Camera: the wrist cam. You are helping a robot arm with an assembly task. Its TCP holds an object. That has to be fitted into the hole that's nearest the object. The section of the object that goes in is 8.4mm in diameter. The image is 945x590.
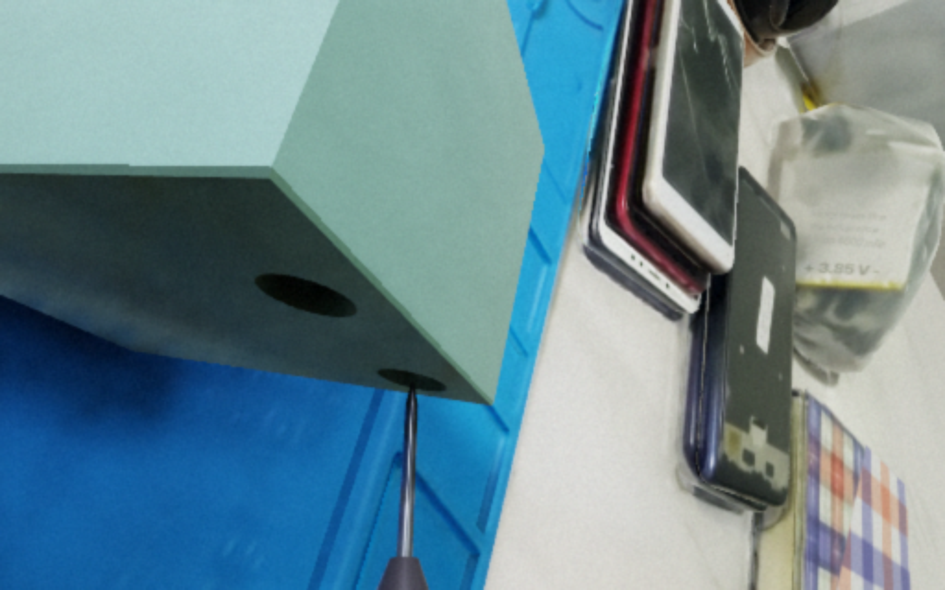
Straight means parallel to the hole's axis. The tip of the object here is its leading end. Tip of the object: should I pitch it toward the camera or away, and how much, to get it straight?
Toward, 16°
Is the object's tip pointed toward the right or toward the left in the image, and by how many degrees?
Toward the left, 11°
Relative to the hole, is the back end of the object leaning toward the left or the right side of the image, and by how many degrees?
Toward the right side, 11 degrees
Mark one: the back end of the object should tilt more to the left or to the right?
left
